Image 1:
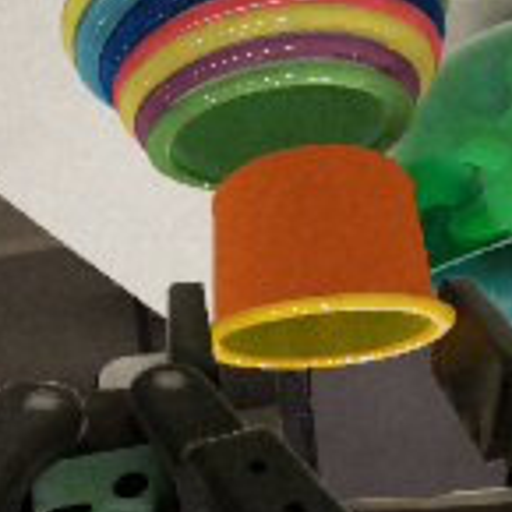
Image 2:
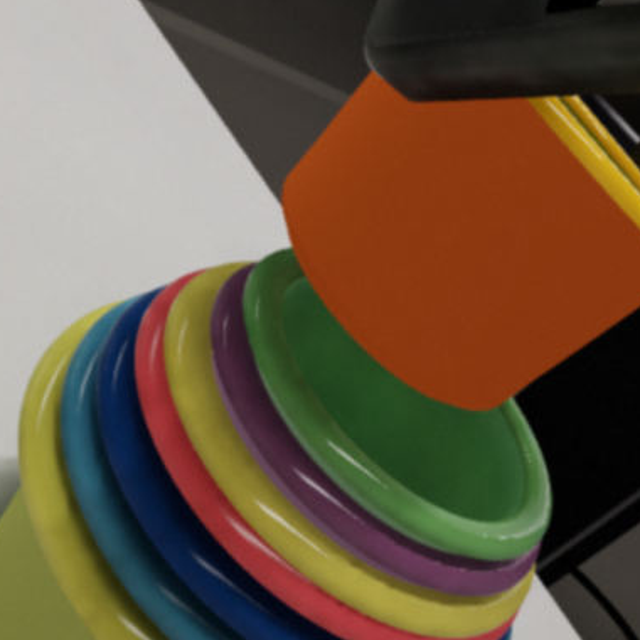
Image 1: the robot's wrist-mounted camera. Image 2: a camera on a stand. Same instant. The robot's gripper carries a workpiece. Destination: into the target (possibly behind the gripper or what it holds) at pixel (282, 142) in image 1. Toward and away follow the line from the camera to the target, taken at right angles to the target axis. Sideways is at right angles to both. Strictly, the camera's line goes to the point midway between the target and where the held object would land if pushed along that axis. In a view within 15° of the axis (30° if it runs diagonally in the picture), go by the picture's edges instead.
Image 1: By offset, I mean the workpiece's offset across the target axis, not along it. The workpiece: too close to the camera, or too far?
Too far

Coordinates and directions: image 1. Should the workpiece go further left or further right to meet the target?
left

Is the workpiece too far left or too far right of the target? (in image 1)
right

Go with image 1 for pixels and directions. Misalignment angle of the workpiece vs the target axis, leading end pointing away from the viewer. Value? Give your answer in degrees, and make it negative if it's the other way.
3

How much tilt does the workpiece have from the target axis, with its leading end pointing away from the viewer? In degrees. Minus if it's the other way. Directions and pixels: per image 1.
3
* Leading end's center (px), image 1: (310, 183)
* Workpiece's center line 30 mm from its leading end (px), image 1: (324, 322)
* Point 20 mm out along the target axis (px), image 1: (298, 236)
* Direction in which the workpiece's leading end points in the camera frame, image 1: [-0.02, -0.91, 0.40]
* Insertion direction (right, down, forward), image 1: [-0.09, -0.92, 0.37]
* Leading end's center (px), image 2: (390, 298)
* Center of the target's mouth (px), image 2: (418, 383)
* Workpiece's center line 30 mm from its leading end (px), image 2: (559, 140)
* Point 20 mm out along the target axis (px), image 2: (518, 285)
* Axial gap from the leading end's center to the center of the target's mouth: 5.8 mm
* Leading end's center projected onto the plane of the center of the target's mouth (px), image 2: (364, 326)
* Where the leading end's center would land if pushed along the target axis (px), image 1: (306, 158)
